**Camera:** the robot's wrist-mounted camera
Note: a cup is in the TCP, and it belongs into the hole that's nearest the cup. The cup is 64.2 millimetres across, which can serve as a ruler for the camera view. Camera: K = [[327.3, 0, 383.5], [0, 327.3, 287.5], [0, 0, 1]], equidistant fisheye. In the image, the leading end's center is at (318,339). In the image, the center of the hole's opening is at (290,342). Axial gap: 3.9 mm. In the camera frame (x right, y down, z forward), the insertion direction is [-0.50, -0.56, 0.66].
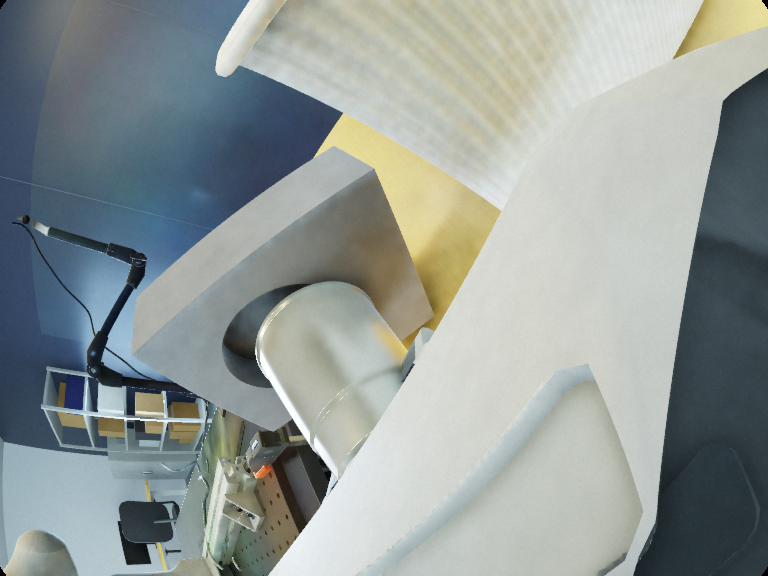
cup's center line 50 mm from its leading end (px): (370,413)
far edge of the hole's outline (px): (311,377)
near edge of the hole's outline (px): (264,293)
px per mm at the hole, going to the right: 2.0
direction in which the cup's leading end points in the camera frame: [-0.53, -0.47, 0.71]
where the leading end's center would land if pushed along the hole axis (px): (316,334)
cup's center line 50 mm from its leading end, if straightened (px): (367,421)
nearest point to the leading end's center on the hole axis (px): (293,347)
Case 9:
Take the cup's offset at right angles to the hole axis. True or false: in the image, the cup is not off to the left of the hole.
True
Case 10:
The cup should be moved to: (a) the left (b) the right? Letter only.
a
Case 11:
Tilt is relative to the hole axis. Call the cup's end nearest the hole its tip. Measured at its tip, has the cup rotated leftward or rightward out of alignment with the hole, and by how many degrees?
Leftward, 3°
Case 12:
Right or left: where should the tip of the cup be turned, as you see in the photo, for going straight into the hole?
right
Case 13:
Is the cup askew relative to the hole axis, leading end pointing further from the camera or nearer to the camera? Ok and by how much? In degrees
further, 5°
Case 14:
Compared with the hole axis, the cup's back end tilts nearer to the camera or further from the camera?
nearer
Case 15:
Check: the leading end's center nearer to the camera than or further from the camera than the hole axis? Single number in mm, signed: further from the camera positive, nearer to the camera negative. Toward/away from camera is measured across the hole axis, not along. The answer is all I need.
3
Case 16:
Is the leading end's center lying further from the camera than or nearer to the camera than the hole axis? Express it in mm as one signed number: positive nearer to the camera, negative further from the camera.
-3
